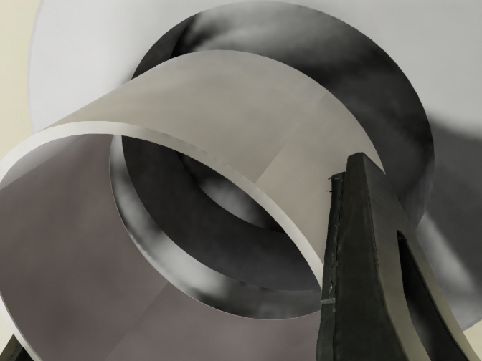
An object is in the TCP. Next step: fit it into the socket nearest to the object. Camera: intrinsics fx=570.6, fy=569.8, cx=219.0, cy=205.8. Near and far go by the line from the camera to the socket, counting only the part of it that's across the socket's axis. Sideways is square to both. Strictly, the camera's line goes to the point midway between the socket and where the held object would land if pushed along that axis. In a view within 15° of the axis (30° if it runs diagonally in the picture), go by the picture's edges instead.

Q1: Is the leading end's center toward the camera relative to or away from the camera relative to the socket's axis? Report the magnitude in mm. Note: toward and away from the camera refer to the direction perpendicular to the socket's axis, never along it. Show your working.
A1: Leading end at (233, 203), socket at (265, 165)
Gap along the axis ≈ 3.7 mm
Pushed straight in, it lands at (238, 196)
Its miss has a component of 40.5 px away from the camera
Scale that way ≈ 3.2 px/mm
Offset = 40.5 / 3.2 = 12.7 mm
So: 12.7 mm away
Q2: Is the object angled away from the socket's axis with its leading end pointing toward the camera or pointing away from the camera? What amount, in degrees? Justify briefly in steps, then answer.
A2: If it were straight, the object would be seen about 36° from end-on
It's seen about 36° from end-on
Its back end leans 36 - 36 = 0°
So: 0°
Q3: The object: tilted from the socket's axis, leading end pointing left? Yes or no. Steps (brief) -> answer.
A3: Leading end at (233, 203)
30 mm back along its center line: (183, 265)
If it were straight, that would be at (193, 271)
The difference has a component of 11.3 px left
At about 4.51 px/mm, that's 11.3 / 4.51 = 2.5 mm
Its back end leans asin(2.5 / 30) = 5° that way, so its leading end points right
So: No
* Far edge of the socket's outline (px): (205, 265)
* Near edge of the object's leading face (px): (307, 75)
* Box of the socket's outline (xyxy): [121, 1, 434, 289]
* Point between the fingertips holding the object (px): (194, 231)
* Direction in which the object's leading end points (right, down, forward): [0.39, -0.46, 0.80]
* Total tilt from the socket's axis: 5°
